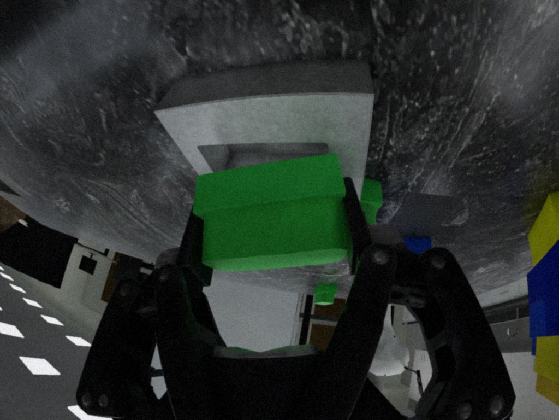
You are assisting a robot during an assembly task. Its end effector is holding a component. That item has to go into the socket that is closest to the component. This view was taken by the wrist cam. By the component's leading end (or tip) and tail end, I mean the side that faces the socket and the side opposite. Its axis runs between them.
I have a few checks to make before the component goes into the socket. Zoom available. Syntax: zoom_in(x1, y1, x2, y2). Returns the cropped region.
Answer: zoom_in(150, 20, 440, 310)
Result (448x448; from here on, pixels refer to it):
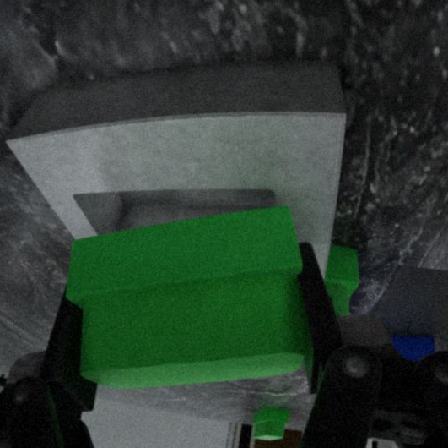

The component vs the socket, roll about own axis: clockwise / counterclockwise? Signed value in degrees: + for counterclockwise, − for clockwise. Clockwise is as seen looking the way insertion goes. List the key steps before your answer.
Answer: Across its leading end, its midline runs from (92, 264) to (289, 235)
Matched to the socket, that would run from (93, 264) to (289, 234)
So it's rolled about 1° clockwise
Answer: -1

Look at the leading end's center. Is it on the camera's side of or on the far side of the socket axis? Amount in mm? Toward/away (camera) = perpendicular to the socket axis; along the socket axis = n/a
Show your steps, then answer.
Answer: Leading end at (186, 249), socket at (176, 224)
Gap along the axis ≈ 10.2 mm
Pushed straight in, it lands at (192, 223)
Its miss has a component of 4.8 px towards the camera
Scale that way ≈ 1.83 px/mm
Offset = 4.8 / 1.83 = 2.6 mm
Answer: camera's side, 2.6 mm

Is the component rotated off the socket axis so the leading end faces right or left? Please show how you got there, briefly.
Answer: Leading end at (186, 249)
30 mm back along its center line: (191, 343)
If it were straight, that would be at (165, 340)
The difference has a component of 25.6 px right
At about 3.65 px/mm, that's 25.6 / 3.65 = 7.0 mm
Its tail end leans asin(7.0 / 30) = 13° that way, so its leading end points left
Answer: left

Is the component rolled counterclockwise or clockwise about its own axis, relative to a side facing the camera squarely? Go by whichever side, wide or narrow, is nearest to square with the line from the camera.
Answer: counterclockwise
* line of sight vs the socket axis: 54°
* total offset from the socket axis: 5.6 mm
